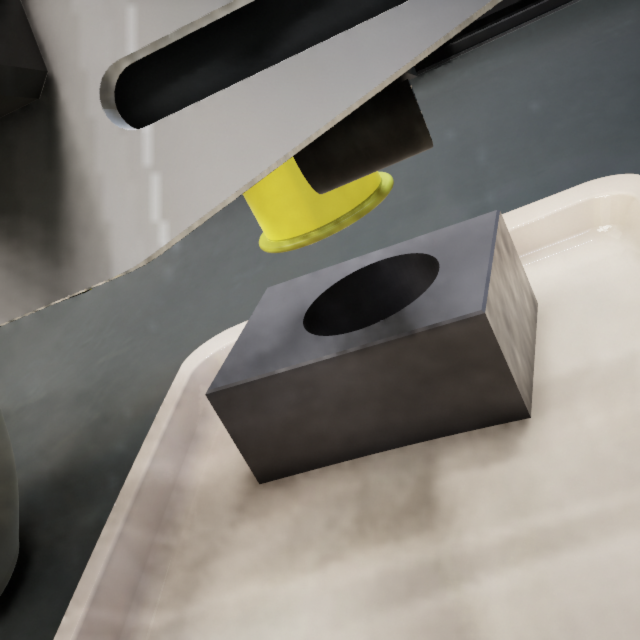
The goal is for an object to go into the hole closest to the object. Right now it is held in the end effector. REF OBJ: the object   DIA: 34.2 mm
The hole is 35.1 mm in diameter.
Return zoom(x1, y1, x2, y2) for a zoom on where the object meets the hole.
zoom(170, 100, 490, 420)
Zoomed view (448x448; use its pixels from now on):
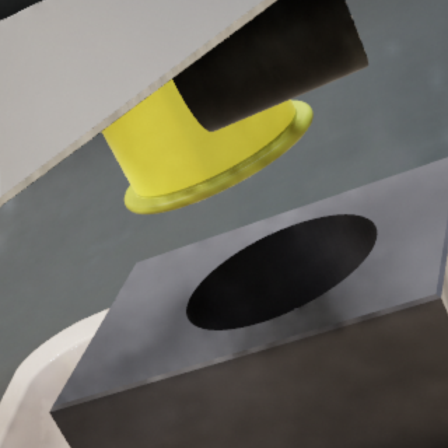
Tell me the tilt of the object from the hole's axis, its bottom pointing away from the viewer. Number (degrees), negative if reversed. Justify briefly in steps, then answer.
If it were straight, the object would be seen about 74° from end-on
It's seen about 75° from end-on
Its top leans 75 - 74 = 1° away from the viewer, so its bottom points toward the viewer
Answer: -1
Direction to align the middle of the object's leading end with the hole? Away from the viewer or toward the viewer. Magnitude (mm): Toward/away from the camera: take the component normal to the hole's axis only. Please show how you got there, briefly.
Bottom at (219, 160), hole at (279, 269)
Gap along the axis ≈ 21.1 mm
Pushed straight in, it lands at (272, 267)
Its miss has a component of 5.4 px away from the viewer
Scale that way ≈ 2.2 px/mm
Offset = 5.4 / 2.2 = 2.5 mm
Answer: 2.5 mm toward
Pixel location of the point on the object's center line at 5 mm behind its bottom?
(206, 134)
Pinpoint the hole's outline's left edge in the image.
(186, 315)
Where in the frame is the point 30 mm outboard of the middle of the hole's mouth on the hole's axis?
(203, 113)
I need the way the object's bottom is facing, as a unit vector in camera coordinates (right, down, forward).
[0.45, 0.82, 0.36]
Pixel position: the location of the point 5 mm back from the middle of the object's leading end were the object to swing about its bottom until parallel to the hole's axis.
(206, 133)
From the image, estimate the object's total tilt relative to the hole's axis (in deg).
1
